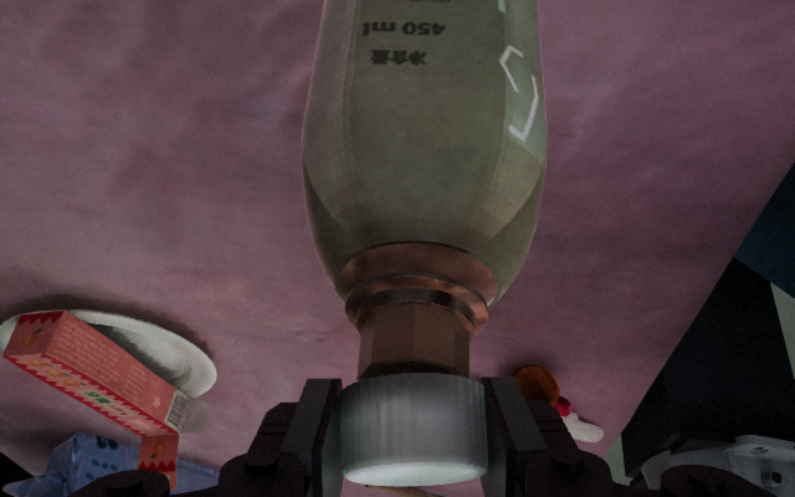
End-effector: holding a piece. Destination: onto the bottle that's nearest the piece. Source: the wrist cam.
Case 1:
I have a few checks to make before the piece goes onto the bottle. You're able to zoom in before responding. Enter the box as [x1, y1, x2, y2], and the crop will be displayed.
[330, 280, 540, 490]
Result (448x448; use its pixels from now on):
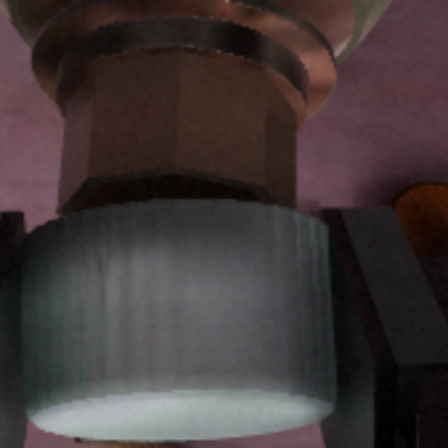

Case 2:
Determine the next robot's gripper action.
Swing the piece's tail end 5° left and 9° to the near side, pivoting on its leading end. Move the piece 7 mm to the far side. Then guide it straight on.
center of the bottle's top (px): (176, 219)
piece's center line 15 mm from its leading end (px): (181, 405)
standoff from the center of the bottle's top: 5 mm
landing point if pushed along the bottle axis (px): (177, 189)
